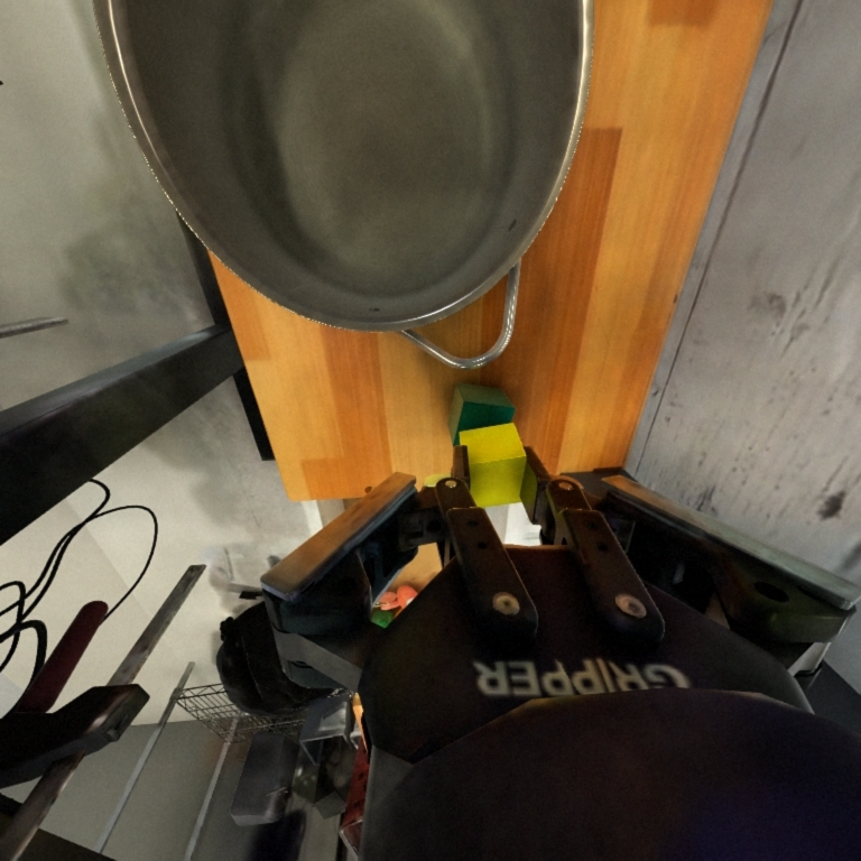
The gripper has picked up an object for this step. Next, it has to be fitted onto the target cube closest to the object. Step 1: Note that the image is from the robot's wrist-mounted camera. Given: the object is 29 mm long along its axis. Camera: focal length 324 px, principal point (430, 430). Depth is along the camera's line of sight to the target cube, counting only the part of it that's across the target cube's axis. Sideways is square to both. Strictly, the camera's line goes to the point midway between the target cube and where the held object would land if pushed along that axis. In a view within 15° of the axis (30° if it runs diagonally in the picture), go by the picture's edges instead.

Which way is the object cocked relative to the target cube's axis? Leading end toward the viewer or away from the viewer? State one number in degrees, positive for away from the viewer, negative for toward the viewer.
-1

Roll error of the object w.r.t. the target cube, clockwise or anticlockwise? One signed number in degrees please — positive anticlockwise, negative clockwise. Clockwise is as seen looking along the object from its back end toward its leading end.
+22

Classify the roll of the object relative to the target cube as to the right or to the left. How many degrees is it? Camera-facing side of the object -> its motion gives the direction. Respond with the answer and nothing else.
22° left

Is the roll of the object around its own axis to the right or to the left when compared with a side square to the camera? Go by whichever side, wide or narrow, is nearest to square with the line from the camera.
Right

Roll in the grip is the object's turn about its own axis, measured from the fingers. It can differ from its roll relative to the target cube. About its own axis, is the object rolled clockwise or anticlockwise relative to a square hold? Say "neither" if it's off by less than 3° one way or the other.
Anticlockwise

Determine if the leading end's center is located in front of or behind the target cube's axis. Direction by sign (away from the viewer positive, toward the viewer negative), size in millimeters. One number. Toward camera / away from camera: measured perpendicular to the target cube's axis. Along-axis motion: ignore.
+8.5
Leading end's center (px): (489, 448)
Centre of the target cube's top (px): (483, 428)
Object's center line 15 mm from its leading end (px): (492, 465)
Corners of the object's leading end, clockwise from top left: (458, 431), (513, 422), (517, 464), (466, 472)
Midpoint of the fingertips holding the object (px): (490, 460)
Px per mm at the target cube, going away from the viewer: 1.5
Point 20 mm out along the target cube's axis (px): (491, 447)
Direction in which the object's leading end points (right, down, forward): [0.02, -0.54, 0.84]
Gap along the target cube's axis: 7.6 mm
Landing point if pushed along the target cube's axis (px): (486, 441)
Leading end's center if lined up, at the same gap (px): (486, 435)
